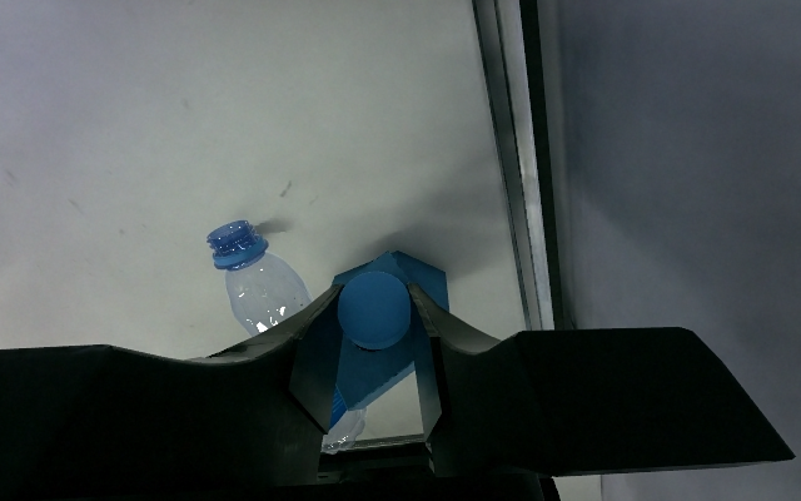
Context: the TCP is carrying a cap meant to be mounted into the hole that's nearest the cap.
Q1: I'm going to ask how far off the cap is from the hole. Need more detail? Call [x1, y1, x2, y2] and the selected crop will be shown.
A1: [300, 250, 450, 400]
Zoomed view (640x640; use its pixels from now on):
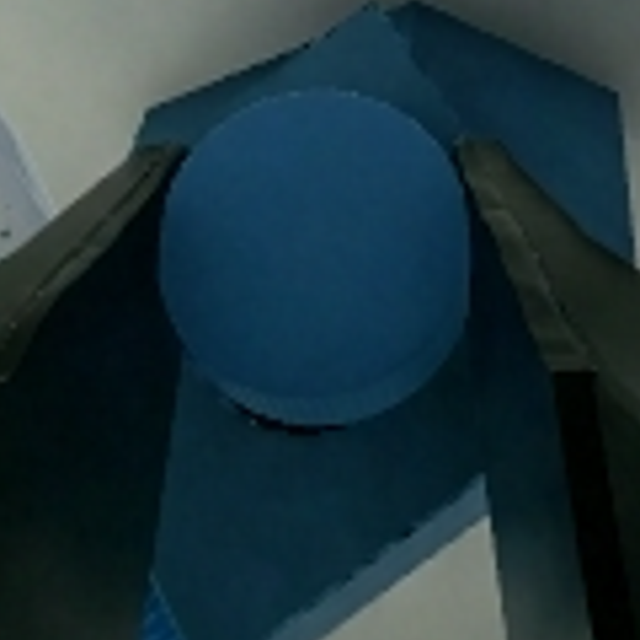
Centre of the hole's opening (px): [312, 281]
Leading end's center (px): [324, 269]
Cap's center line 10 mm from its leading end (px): [314, 239]
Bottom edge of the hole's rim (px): [306, 434]
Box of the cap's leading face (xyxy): [174, 130, 473, 426]
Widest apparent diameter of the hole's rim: 298 px
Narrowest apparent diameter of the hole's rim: 268 px
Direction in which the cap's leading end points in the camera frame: [0.03, 0.49, 0.87]
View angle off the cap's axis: 18.3°
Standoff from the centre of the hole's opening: 22 mm
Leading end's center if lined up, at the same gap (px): [253, 235]
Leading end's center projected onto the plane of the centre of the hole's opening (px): [375, 312]
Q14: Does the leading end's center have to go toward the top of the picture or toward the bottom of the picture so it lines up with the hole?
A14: Up
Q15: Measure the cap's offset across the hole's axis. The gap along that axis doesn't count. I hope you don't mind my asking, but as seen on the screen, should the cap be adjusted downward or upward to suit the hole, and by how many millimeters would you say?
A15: Upward, 4 mm
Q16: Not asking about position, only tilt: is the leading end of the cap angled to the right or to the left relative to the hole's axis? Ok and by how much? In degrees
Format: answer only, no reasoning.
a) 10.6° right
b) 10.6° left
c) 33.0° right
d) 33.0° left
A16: b
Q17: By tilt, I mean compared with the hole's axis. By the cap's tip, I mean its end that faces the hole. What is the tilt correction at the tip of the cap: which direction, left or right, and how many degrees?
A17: Right, 10.6°
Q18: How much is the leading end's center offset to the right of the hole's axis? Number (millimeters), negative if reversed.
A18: +8
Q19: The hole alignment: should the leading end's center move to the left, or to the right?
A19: Left
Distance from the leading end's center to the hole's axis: 9 mm
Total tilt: 11.2°
